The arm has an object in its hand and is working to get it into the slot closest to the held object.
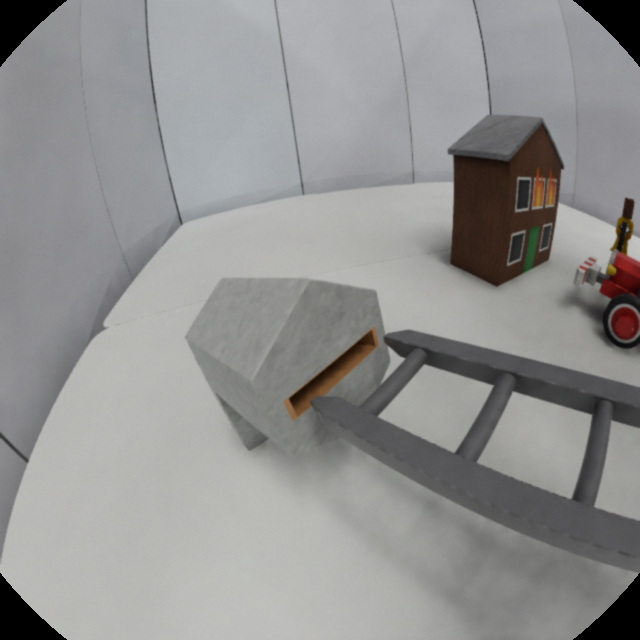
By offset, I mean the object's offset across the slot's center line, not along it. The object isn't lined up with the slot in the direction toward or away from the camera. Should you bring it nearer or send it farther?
Farther

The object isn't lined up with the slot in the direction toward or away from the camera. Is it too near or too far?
Too near

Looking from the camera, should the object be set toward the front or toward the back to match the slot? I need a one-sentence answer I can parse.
It should be set toward the back.

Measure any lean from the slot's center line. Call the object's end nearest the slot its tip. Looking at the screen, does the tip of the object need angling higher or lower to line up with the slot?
Lower

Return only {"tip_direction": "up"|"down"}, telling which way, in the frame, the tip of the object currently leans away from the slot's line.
{"tip_direction": "up"}

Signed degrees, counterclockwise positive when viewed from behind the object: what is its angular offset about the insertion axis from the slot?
+2.5

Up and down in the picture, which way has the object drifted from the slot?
Up

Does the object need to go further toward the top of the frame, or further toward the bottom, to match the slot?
Further toward the bottom
